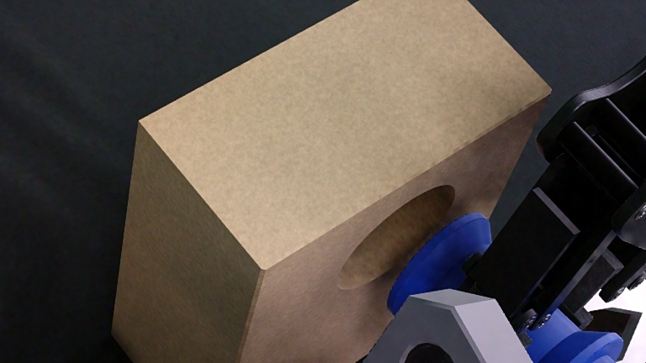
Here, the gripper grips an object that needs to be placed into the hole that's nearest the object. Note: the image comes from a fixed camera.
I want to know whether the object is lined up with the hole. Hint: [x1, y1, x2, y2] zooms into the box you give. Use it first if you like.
[310, 43, 630, 363]
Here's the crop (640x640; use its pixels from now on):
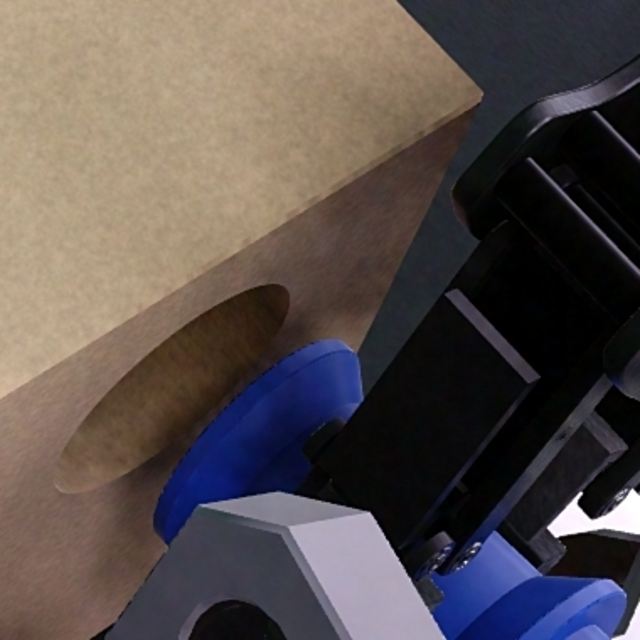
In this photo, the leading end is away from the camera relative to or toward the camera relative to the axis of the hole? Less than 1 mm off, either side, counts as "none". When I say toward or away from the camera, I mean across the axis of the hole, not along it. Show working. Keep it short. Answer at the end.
Leading end at (249, 438), hole at (173, 390)
Gap along the axis ≈ 7.1 mm
Pushed straight in, it lands at (211, 395)
Its miss has a component of 29.3 px away from the camera
Scale that way ≈ 2.3 px/mm
Offset = 29.3 / 2.3 = 12.7 mm
=> Away
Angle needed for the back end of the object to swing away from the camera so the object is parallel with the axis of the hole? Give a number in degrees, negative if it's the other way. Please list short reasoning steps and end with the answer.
If it were straight, the object would be seen about 76° from end-on
It's seen about 73° from end-on
Its back end leans 76 - 73 = 3° toward the camera, so its leading end points away from the camera
=> 3
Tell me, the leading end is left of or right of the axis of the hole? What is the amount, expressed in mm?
Right, 3.0 mm
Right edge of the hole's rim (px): (288, 290)
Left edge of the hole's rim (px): (58, 490)
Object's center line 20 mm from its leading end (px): (368, 552)
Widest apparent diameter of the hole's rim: 303 px
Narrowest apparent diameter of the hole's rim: 84 px
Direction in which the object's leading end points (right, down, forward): [-0.67, -0.65, 0.37]
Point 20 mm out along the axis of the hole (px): (283, 516)
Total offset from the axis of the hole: 13.1 mm
